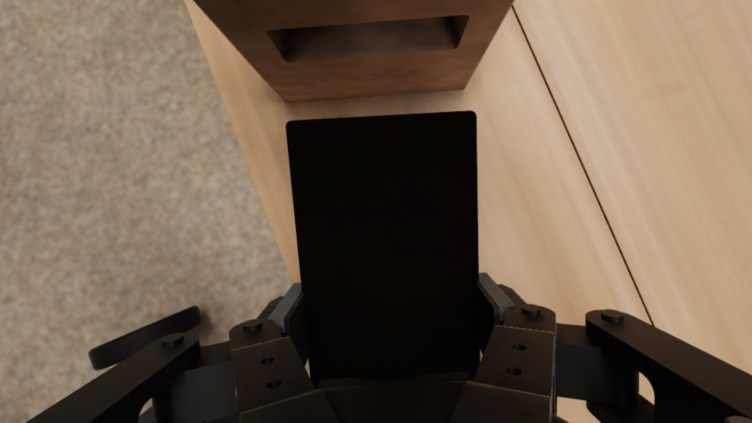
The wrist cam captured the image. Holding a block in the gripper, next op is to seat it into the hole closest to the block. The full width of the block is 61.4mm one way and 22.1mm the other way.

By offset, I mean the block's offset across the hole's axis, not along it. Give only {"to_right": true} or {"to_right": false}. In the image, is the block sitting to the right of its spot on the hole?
{"to_right": true}
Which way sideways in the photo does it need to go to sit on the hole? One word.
left
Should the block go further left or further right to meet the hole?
left
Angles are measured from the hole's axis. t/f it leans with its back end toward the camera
false
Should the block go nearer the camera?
Yes
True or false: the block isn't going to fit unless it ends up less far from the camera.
True
